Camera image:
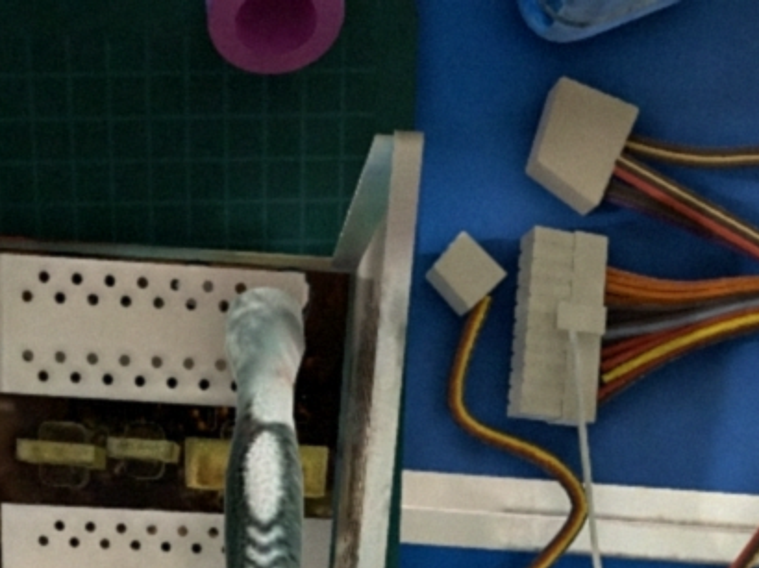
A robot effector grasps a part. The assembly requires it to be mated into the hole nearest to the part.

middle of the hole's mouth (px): [275, 23]
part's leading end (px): [264, 311]
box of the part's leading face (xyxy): [227, 284, 302, 335]
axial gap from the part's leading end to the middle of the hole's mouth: 57.3 mm
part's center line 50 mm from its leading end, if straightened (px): [278, 558]
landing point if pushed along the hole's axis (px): [249, 23]

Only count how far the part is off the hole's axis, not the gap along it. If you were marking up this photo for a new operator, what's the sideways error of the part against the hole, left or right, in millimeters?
Left, 5.3 mm

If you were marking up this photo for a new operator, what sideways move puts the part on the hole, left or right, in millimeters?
Right, 5.3 mm

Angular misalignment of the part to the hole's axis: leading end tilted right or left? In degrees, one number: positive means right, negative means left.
2.9

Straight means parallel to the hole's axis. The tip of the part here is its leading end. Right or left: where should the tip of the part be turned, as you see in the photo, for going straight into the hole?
left

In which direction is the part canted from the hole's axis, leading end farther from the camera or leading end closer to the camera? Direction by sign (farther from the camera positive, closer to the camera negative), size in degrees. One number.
13.9

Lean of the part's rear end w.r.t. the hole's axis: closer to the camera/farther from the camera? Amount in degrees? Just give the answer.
closer, 13.9°
